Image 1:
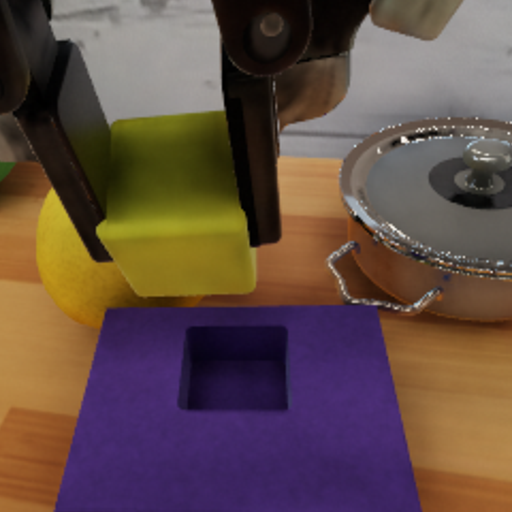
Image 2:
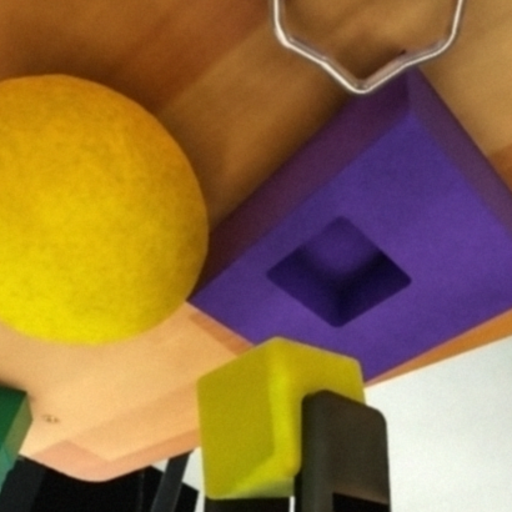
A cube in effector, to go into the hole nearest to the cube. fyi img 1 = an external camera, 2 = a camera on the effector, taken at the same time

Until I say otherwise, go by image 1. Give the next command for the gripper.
Swing the cube's rear end 6° right and 20° away from the camera, pivoting on its leading end. Move the cube 7.0 mm right and 11.6 mm toward the camera. Then slide it straight in.

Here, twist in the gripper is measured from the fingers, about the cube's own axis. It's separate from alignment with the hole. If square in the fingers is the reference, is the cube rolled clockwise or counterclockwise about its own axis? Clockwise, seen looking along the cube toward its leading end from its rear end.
clockwise
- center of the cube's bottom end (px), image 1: (198, 244)
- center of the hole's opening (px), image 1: (235, 365)
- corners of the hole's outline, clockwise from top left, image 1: (186, 326), (287, 325), (292, 410), (176, 410)
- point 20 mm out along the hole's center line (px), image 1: (232, 315)
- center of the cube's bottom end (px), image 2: (278, 367)
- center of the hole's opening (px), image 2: (338, 278)
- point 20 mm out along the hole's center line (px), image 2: (335, 331)
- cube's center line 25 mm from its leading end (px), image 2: (291, 469)
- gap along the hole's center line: 34.0 mm
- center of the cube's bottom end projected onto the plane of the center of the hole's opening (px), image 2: (290, 270)
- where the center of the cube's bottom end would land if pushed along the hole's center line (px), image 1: (208, 336)

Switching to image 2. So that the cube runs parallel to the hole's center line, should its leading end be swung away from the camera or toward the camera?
away

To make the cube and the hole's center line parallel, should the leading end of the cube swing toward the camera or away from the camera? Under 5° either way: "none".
away
